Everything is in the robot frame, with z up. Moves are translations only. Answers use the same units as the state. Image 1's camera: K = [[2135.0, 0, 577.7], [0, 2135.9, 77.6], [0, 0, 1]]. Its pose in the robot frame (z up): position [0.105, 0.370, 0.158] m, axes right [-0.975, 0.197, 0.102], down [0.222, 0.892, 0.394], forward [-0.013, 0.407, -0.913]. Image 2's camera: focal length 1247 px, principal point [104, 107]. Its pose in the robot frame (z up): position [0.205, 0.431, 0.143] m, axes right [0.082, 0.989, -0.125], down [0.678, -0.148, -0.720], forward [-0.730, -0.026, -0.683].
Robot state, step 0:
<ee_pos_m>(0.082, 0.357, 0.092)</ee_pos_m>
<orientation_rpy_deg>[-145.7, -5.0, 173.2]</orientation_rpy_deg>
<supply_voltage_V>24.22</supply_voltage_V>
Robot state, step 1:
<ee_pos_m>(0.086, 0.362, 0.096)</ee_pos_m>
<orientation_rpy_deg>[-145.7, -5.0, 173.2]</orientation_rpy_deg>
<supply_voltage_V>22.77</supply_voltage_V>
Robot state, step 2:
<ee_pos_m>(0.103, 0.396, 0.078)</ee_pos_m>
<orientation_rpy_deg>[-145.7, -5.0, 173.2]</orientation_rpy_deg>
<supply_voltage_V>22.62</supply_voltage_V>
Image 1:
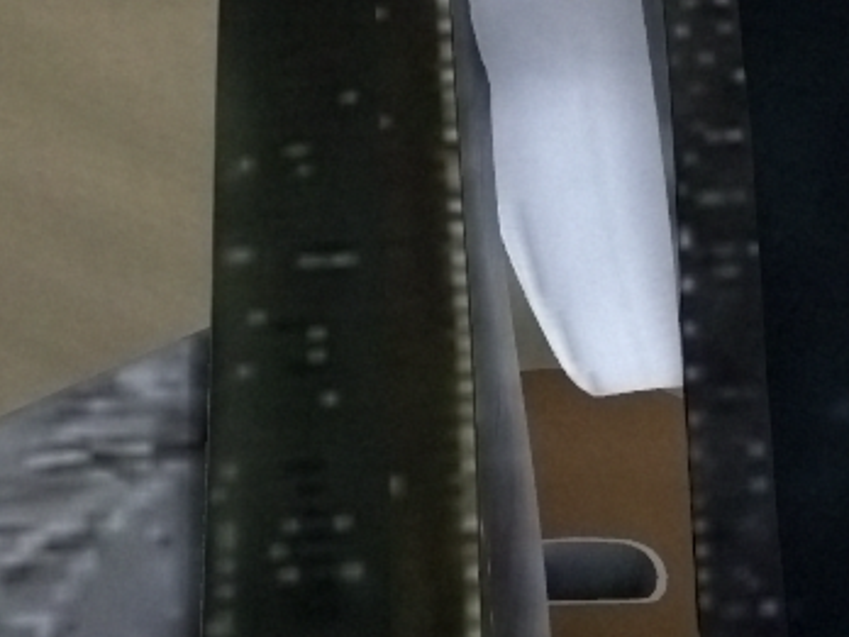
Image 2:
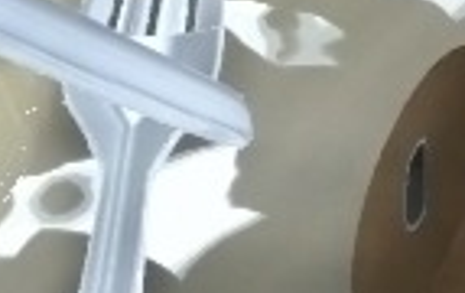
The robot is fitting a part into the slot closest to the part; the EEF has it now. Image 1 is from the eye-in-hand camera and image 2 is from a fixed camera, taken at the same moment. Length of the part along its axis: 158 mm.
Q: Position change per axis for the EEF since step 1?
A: (0.017, 0.034, -0.018)
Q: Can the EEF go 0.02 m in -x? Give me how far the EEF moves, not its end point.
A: (-0.020, 0.000, 0.000)
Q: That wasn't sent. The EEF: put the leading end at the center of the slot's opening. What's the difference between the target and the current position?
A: (0.007, 0.017, -0.006)
